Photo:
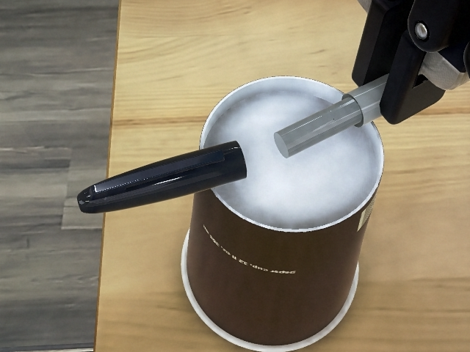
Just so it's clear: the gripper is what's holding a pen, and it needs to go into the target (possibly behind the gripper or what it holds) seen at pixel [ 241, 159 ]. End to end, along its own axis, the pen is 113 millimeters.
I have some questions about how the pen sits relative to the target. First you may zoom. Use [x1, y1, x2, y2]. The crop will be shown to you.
[190, 50, 370, 230]
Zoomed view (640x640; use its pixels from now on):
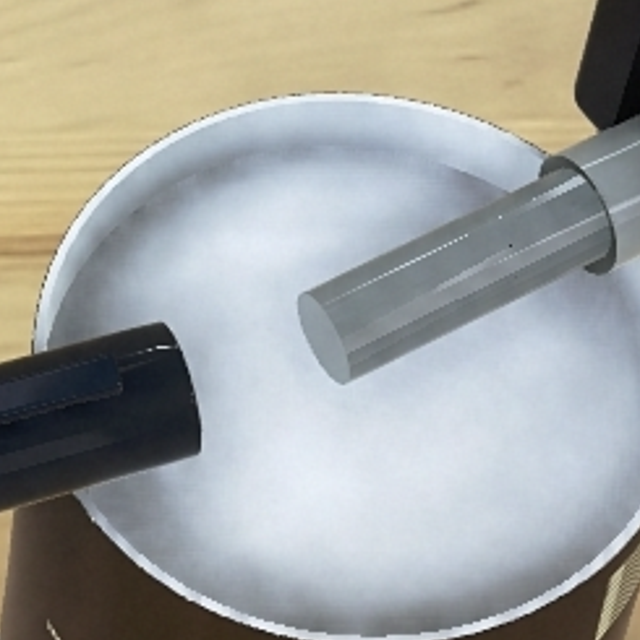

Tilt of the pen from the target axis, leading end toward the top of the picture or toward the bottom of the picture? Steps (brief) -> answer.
Leading end at (322, 339)
30 mm back along its center line: (607, 200)
If it were straight, that would be at (635, 253)
The difference has a component of 59.2 px toward the top of the picture
At about 11.04 px/mm, that's 59.2 / 11.04 = 5.4 mm
Its back end leans asin(5.4 / 30) = 10° that way, so its leading end points toward the bottom of the picture
Answer: down

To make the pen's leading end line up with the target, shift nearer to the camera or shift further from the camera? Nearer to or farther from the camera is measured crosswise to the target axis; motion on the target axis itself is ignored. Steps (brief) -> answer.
Leading end at (322, 339), target at (180, 388)
Gap along the axis ≈ 12.8 mm
Pushed straight in, it lands at (183, 377)
Its miss has a component of 5.6 px nearer to the camera
Scale that way ≈ 2.06 px/mm
Offset = 5.6 / 2.06 = 2.7 mm
Answer: further

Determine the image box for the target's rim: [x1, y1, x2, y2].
[162, 331, 199, 444]

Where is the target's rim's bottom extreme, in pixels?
(196, 445)

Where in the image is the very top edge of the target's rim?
(165, 331)

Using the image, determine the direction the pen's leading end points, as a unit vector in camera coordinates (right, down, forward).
[-0.88, 0.43, -0.20]

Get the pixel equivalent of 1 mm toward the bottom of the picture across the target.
11.3

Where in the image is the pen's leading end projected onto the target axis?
(317, 350)

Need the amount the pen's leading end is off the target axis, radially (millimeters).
2.8
